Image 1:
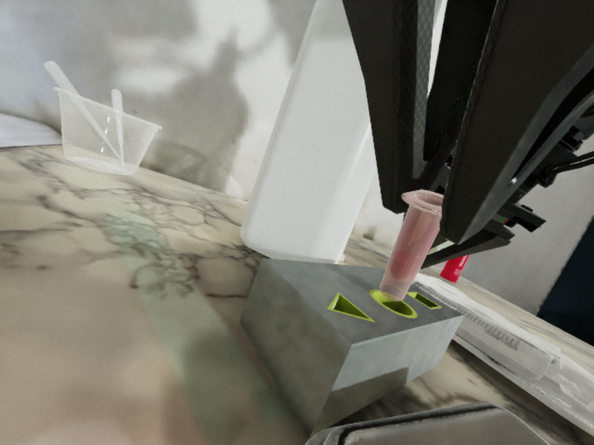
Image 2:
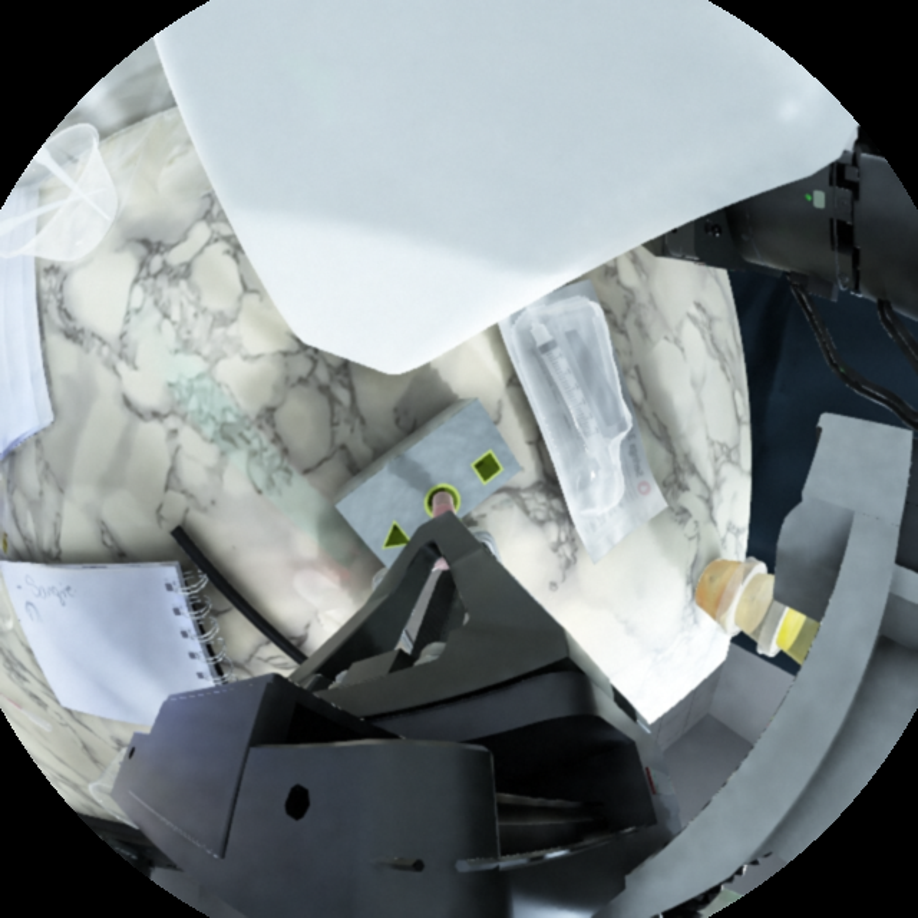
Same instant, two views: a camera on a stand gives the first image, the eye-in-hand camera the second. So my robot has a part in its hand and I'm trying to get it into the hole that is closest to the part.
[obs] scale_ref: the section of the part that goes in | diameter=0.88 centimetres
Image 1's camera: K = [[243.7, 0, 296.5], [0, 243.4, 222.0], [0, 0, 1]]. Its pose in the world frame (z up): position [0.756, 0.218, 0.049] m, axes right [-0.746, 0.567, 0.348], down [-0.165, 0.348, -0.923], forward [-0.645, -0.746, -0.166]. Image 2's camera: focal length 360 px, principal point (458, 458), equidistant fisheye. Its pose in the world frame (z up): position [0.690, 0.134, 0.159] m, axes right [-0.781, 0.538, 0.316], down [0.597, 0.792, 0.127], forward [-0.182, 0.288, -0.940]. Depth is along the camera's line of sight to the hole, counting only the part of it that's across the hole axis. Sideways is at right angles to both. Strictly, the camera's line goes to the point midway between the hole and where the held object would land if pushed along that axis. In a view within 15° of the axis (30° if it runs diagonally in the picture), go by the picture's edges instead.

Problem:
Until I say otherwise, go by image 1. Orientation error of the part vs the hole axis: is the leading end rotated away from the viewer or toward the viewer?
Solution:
Away

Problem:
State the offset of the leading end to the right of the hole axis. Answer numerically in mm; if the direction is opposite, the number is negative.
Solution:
-2

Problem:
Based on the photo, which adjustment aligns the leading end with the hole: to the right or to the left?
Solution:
Right

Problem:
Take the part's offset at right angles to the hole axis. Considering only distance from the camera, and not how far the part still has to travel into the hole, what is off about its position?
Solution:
It is too far from the camera
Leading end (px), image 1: (391, 291)
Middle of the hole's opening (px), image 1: (392, 302)
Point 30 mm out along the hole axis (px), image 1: (434, 215)
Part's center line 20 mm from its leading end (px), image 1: (414, 239)
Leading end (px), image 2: (442, 500)
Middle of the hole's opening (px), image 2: (442, 502)
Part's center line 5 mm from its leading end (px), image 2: (443, 506)
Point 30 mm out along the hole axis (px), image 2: (467, 524)
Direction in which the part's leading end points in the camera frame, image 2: [-0.09, -0.43, 0.90]
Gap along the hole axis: 3 mm
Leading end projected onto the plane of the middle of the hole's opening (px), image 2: (440, 498)
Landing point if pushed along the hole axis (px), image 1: (388, 299)

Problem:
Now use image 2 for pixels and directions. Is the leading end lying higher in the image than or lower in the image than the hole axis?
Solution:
Higher
